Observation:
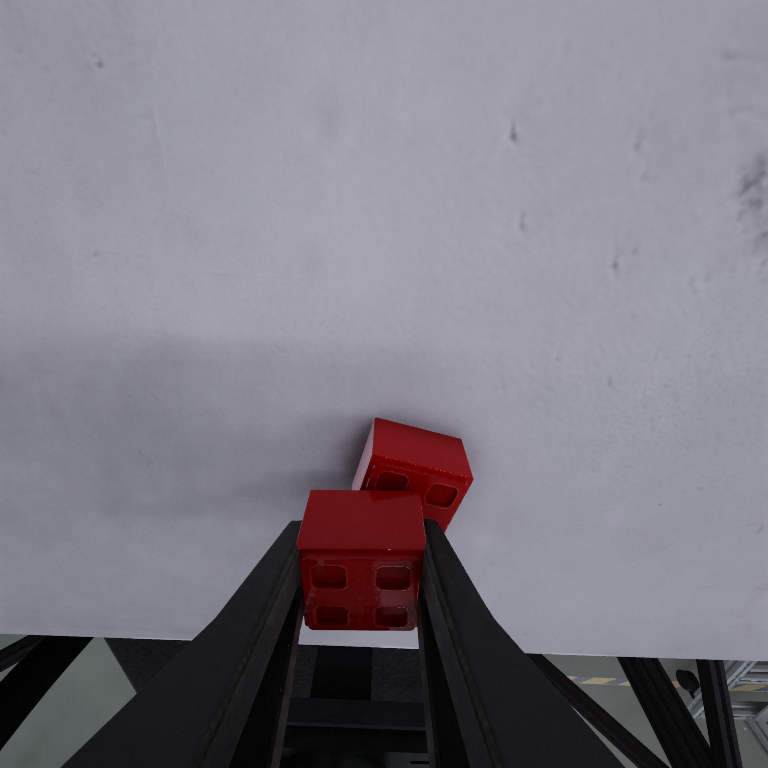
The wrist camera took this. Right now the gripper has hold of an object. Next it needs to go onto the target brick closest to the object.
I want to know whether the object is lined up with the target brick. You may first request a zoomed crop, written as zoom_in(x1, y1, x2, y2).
zoom_in(160, 300, 530, 670)
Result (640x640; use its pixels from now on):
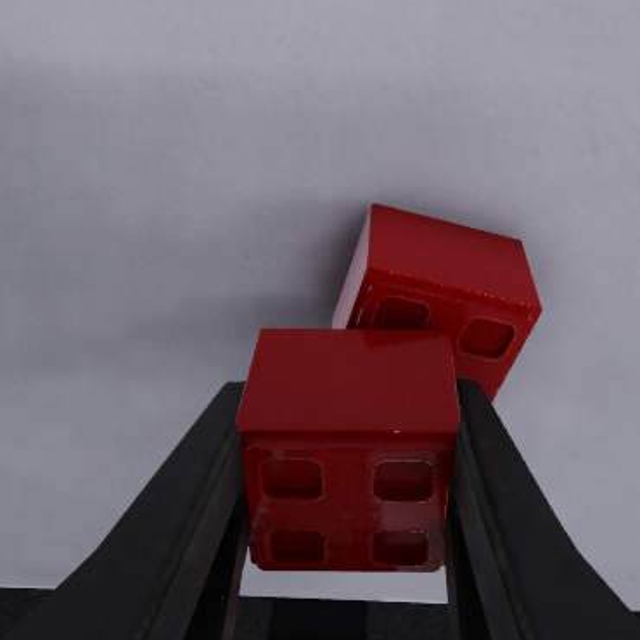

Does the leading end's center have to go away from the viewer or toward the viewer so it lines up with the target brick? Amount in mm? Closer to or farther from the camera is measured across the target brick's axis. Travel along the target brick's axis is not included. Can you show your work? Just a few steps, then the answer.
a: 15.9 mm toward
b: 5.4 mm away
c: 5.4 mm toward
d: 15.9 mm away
Leading end at (354, 396), target brick at (428, 360)
Gap along the axis ≈ 3.1 mm
Pushed straight on, it lands at (355, 381)
Its miss has a component of 21.6 px away from the viewer
Scale that way ≈ 4.03 px/mm
Offset = 21.6 / 4.03 = 5.4 mm
Answer: c

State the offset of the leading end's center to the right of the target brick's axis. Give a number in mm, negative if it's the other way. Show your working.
Leading end at (354, 396), target brick at (428, 360)
Gap along the axis ≈ 3.1 mm
Pushed straight on, it lands at (355, 381)
Its miss has a component of 72.9 px to the left
Scale that way ≈ 5.66 px/mm
Offset = 72.9 / 5.66 = 12.9 mm
Answer: -12.9

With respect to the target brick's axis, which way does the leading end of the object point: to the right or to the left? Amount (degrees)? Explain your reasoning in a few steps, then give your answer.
Leading end at (354, 396)
20 mm back along its center line: (348, 509)
If it were straight, that would be at (346, 511)
The difference has a component of 2.1 px to the right
At about 6.91 px/mm, that's 2.1 / 6.91 = 0.3 mm
Its tail end leans asin(0.3 / 20) = 1° that way, so its leading end points to the left
Answer: Left, 1°

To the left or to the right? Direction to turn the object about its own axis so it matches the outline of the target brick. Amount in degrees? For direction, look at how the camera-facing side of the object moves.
Right, 15°

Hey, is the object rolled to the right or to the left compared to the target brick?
Left

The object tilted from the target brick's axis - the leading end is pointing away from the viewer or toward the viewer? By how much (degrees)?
Away, 1°
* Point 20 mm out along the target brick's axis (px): (435, 468)
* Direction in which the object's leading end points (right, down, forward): [0.00, -0.44, 0.90]
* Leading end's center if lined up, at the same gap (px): (429, 375)
